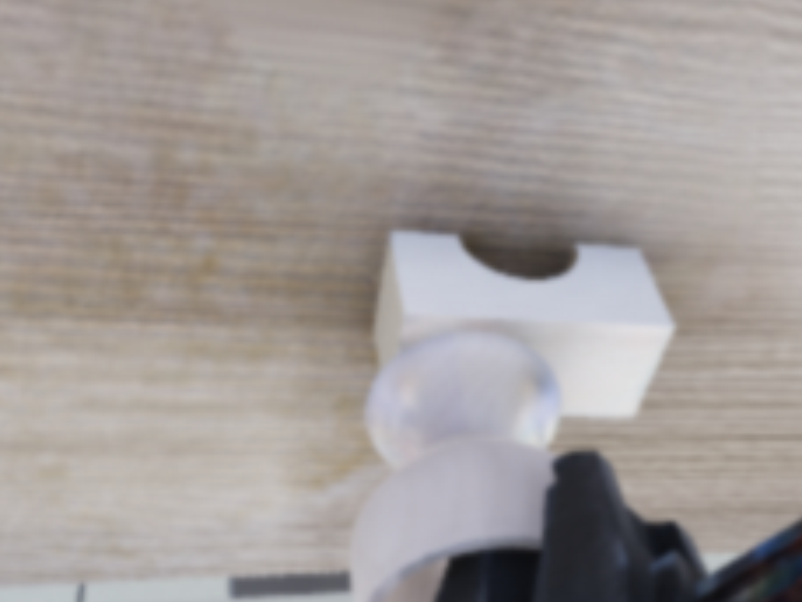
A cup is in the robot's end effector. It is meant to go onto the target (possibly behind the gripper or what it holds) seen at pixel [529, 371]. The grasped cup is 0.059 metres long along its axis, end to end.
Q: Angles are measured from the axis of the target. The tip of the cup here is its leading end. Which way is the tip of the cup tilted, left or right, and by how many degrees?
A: Right, 2 degrees

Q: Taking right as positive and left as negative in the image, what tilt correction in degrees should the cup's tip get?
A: -2°

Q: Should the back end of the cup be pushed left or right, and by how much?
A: Right, 2°

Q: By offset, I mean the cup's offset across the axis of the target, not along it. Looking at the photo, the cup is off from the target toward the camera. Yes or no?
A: No

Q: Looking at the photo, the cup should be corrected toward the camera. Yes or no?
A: Yes

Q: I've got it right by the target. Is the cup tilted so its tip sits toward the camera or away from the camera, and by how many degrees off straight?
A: Tip away from the camera, 5°

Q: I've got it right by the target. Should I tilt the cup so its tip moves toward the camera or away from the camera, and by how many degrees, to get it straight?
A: Tip toward the camera, 5°

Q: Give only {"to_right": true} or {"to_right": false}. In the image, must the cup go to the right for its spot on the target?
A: {"to_right": true}

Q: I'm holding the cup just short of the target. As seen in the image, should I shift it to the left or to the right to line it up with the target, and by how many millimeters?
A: To the right, 16.1 mm
